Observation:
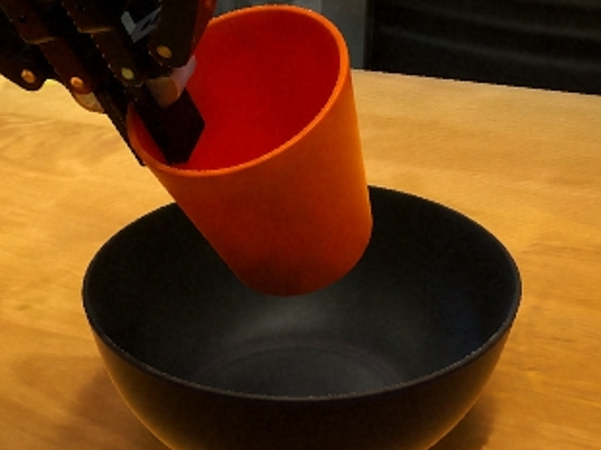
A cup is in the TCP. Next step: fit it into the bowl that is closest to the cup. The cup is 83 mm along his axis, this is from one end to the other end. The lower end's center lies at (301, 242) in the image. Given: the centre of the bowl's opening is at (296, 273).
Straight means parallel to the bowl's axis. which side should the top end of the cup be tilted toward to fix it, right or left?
right
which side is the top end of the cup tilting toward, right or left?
left
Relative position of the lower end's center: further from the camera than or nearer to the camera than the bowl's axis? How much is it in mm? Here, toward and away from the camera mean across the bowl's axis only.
1 mm nearer
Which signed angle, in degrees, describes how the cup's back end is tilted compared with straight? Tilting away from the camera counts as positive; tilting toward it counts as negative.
-21.5°
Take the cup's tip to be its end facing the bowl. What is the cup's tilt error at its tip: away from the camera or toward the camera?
The tip is off by 21.5° away from the camera.
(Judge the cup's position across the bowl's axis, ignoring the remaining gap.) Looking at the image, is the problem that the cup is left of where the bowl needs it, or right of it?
It's right of it.
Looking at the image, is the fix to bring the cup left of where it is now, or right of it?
The fix is to bring it left.
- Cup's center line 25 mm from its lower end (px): (283, 200)
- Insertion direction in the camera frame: [0.07, 0.82, 0.57]
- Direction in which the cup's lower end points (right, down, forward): [0.38, 0.53, 0.76]
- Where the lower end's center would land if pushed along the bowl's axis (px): (301, 274)
